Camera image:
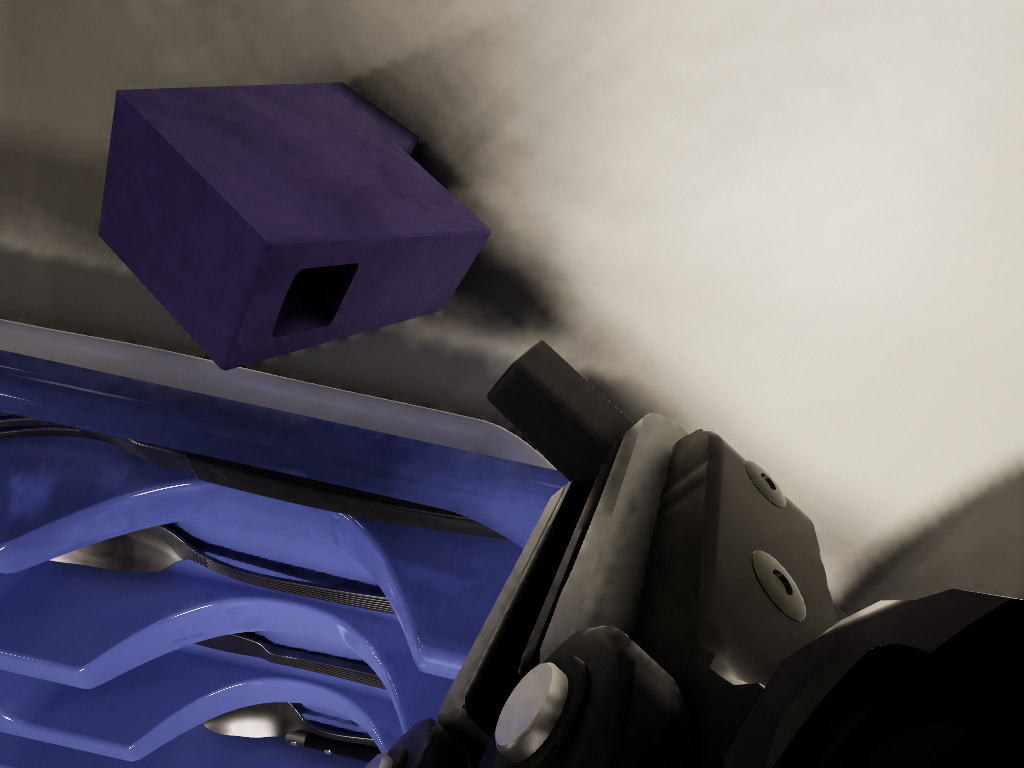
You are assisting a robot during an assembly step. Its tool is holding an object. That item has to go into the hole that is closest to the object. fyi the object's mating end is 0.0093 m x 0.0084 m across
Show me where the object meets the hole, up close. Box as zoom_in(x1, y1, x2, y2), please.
zoom_in(170, 110, 610, 550)
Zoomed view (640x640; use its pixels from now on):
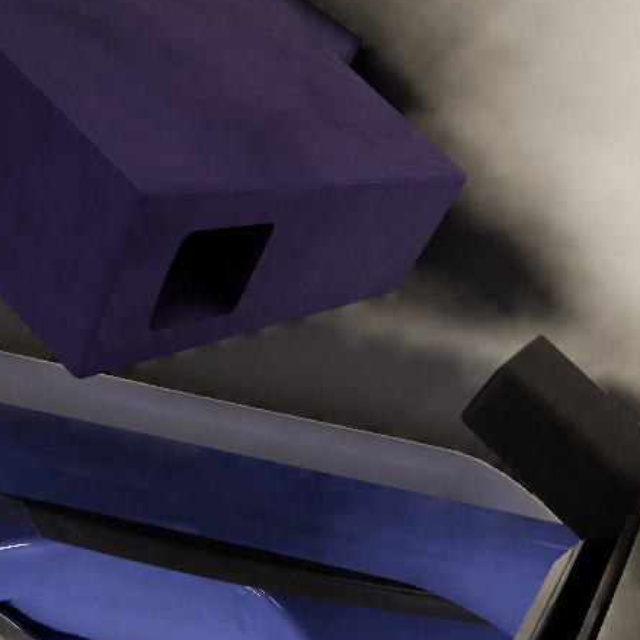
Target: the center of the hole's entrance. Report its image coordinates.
(211, 276)
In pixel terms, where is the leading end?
(498, 374)
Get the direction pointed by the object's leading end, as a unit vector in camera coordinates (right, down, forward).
[-0.72, -0.69, 0.07]
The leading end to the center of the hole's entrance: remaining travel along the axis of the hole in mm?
23 mm
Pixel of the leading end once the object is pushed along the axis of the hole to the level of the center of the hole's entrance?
(330, 213)
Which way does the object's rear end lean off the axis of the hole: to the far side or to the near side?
Far side
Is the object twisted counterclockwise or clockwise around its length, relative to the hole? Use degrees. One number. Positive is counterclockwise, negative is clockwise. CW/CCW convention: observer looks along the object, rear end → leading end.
+9
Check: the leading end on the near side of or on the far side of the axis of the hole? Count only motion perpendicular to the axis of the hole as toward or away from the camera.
Far side
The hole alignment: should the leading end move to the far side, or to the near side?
Near side
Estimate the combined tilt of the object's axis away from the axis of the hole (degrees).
5
